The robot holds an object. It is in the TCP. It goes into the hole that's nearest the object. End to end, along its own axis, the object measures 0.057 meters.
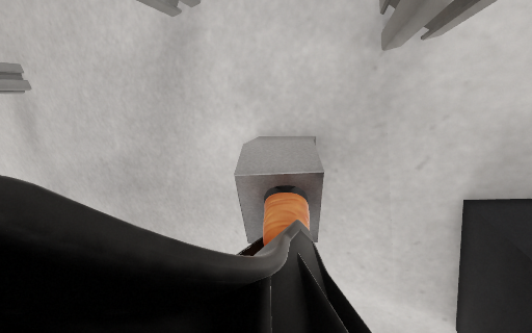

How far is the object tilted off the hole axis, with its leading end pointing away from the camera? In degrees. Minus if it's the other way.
4
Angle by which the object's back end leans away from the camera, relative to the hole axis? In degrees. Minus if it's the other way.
-4
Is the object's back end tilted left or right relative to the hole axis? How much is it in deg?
left, 2°
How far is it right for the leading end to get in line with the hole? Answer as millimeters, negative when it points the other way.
-0.3
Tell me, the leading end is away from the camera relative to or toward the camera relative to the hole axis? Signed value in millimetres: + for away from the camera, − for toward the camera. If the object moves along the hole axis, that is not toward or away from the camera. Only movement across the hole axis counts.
0.1
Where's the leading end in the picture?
(285, 208)
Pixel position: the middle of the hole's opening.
(285, 202)
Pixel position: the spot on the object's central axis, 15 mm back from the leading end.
(285, 224)
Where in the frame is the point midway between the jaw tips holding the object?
(283, 233)
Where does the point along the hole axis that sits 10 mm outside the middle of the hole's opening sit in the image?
(285, 212)
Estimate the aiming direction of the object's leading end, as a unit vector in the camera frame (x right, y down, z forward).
[0.08, -0.49, 0.87]
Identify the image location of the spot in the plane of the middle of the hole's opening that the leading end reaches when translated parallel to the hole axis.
(285, 202)
